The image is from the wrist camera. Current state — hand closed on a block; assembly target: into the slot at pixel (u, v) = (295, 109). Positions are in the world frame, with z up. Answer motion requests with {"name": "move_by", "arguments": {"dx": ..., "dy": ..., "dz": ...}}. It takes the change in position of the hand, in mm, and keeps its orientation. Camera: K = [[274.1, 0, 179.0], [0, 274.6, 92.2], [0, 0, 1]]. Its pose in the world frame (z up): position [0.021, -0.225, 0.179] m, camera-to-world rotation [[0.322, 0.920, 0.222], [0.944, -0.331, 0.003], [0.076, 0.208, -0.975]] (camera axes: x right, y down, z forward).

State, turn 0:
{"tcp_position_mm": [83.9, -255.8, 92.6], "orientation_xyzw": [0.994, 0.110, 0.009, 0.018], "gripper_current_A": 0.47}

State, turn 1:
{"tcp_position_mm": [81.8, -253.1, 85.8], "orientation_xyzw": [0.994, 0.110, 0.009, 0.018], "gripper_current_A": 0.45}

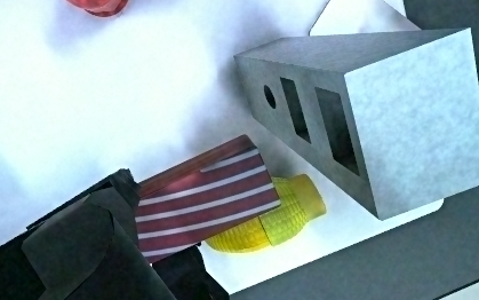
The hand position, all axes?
[81.8, -253.1, 85.8]

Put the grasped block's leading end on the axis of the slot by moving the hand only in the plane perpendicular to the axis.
{"name": "move_by", "arguments": {"dx": -10.8, "dy": -0.2, "dz": -13.1}}

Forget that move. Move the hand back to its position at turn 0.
{"name": "move_by", "arguments": {"dx": 2.1, "dy": -2.7, "dz": 6.8}}

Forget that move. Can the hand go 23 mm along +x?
{"name": "move_by", "arguments": {"dx": 23.0, "dy": 0.0, "dz": 0.0}}
